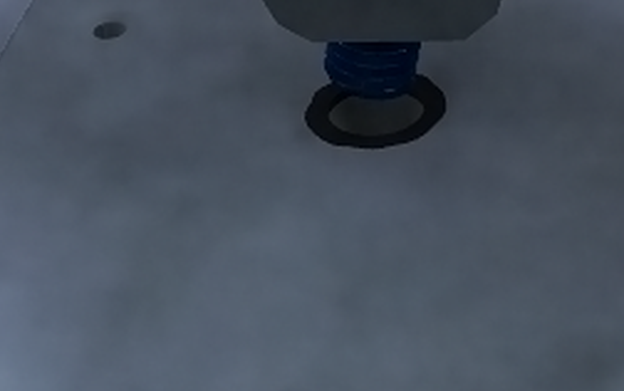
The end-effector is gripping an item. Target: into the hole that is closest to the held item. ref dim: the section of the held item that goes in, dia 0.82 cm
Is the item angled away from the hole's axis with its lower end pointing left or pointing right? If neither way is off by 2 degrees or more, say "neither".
Left
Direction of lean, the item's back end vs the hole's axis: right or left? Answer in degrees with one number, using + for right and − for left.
11
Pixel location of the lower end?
(368, 74)
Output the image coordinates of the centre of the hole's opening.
(375, 107)
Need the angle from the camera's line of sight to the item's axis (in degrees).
58
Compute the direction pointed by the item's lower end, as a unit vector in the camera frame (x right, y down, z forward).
[-0.09, 0.71, 0.70]
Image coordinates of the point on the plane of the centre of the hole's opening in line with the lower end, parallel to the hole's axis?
(371, 106)
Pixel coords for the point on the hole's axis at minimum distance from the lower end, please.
(373, 75)
